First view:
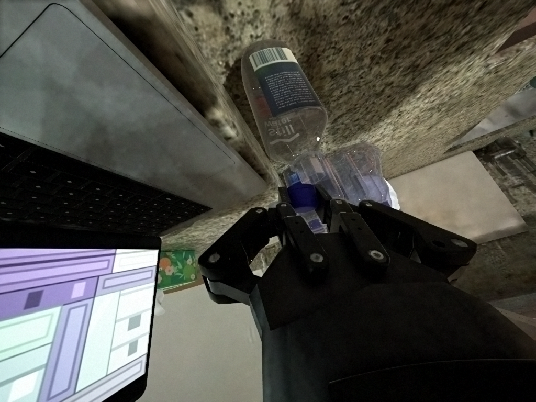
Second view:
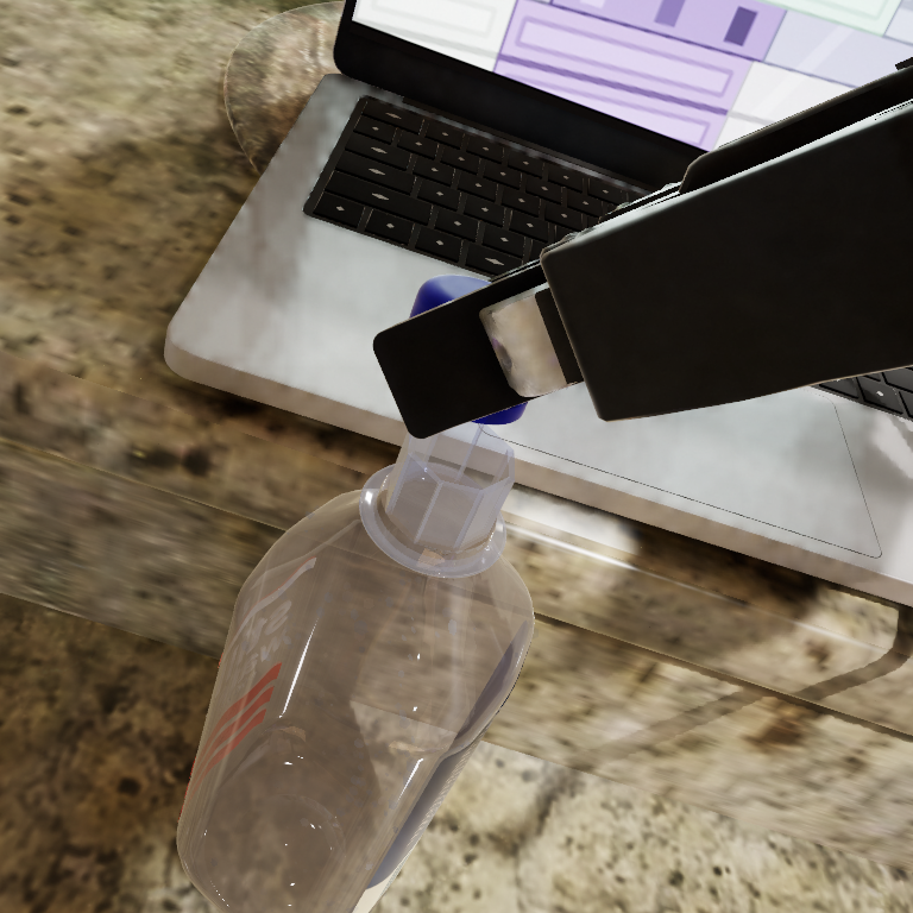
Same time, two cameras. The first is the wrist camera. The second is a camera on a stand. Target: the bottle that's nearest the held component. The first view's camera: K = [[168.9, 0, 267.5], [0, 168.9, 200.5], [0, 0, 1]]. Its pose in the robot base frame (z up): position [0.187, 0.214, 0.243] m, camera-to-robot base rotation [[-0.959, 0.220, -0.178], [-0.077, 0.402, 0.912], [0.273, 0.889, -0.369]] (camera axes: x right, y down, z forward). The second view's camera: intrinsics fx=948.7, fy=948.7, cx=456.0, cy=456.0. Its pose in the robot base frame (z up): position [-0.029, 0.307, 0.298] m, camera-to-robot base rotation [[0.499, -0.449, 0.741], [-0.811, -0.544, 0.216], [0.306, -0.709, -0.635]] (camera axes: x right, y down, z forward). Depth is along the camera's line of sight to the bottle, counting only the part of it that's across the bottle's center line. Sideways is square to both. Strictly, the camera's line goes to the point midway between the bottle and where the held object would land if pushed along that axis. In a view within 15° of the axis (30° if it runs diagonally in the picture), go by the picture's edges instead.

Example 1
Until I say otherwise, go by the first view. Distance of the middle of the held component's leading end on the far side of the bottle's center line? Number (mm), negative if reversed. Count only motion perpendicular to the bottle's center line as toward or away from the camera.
+3.5
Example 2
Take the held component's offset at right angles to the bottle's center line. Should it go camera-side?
Yes.
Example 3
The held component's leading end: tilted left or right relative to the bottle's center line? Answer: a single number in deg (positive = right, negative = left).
+13
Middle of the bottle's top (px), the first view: (313,179)
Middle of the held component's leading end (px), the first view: (299,189)
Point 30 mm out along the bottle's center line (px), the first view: (326,207)
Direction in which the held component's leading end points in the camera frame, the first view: [-0.06, -0.95, 0.32]
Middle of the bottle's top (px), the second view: (462,451)
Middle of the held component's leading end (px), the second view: (458,388)
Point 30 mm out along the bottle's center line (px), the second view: (514,333)
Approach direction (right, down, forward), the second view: [-0.31, 0.71, 0.64]
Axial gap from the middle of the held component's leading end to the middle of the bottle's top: 3.2 mm
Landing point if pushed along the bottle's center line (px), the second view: (453,400)
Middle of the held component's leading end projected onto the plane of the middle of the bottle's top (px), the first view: (298,186)
